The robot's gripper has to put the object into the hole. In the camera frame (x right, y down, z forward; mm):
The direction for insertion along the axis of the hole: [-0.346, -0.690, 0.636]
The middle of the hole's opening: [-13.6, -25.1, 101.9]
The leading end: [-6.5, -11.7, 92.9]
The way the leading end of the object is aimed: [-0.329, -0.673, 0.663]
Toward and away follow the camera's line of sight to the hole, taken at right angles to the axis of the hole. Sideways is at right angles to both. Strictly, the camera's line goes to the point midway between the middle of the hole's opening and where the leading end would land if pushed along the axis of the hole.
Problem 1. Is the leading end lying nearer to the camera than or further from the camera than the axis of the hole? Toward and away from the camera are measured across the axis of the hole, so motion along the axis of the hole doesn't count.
Further

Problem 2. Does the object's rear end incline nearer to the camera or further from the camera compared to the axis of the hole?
Nearer

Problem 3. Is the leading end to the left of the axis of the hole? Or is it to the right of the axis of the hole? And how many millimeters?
0 mm
